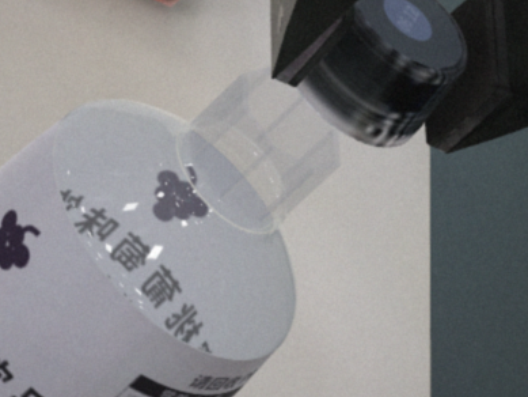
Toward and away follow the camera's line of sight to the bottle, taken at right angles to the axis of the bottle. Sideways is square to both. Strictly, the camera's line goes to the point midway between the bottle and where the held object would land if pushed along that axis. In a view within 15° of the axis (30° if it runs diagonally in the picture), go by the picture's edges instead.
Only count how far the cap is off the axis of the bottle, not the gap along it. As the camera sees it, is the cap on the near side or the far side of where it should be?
the far side

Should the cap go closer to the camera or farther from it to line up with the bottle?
Closer

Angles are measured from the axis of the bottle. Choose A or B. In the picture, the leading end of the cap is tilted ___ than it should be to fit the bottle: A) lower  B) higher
A

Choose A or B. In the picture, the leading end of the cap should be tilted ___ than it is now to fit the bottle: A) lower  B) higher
B
